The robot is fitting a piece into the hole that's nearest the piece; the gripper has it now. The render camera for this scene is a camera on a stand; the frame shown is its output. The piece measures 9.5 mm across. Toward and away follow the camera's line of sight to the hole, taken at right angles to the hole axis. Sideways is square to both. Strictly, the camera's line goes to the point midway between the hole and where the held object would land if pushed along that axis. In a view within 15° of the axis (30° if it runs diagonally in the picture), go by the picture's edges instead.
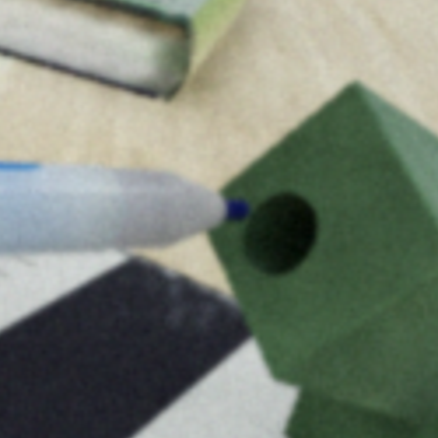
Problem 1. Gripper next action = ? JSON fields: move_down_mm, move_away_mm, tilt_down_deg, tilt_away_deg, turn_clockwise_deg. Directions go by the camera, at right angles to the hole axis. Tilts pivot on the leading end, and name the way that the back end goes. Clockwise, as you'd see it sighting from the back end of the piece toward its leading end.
{"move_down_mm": 1.0, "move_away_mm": 2.4, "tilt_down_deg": -17, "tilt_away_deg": -5, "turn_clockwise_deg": 0}
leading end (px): (246, 210)
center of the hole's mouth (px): (279, 234)
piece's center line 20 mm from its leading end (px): (113, 209)
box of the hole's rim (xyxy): [243, 192, 317, 275]
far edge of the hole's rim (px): (248, 219)
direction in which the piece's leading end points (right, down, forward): [0.84, -0.06, 0.54]
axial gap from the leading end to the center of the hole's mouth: 11.2 mm
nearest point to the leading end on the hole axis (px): (228, 211)
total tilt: 18°
